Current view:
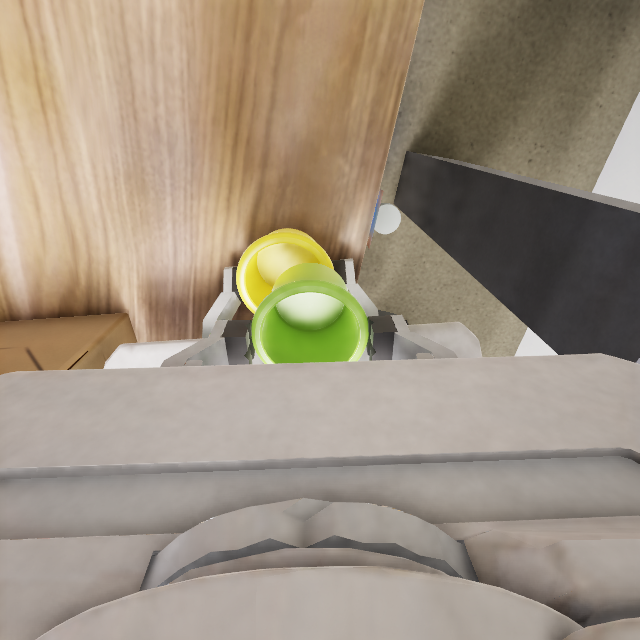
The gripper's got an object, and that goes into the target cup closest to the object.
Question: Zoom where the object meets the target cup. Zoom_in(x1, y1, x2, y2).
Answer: zoom_in(160, 200, 400, 440)
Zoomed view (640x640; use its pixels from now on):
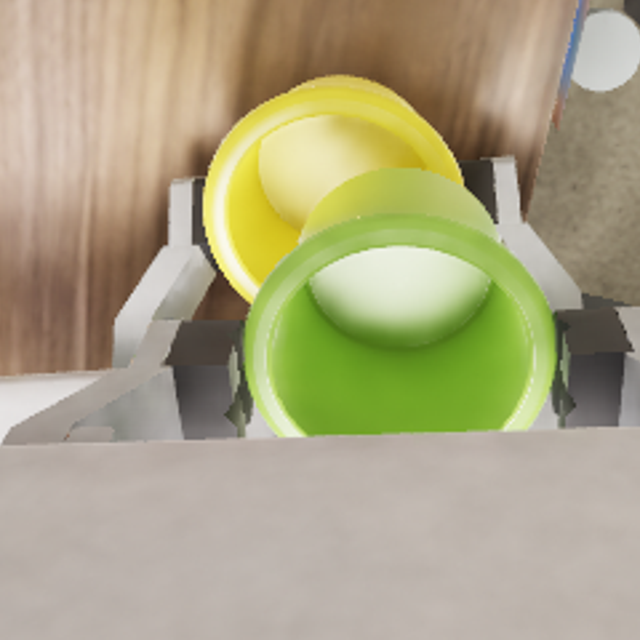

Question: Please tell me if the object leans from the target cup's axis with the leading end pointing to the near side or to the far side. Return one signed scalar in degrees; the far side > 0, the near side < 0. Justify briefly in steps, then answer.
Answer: If it were straight, the object would be seen about 24° from end-on
It's seen about 26° from end-on
Its tail end leans 26 - 24 = 2° to the far side, so its leading end points to the near side
So: -2

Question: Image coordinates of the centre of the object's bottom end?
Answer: (399, 263)

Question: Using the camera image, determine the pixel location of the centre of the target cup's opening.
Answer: (335, 220)

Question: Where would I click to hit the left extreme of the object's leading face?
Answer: (296, 257)

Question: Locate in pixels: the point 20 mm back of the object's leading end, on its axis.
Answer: (400, 313)

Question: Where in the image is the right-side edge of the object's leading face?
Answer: (501, 269)

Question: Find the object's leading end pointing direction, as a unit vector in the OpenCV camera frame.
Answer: [-0.03, -0.49, 0.87]

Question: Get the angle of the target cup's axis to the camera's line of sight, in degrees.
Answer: 22

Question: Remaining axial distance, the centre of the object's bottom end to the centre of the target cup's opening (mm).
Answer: 17.9 mm

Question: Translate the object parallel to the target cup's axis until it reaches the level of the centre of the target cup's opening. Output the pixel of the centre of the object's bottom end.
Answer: (399, 228)

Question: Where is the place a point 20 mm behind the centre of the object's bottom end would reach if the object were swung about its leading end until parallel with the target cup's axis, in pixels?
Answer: (400, 310)

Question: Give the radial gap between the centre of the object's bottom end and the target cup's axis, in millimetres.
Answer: 13.3
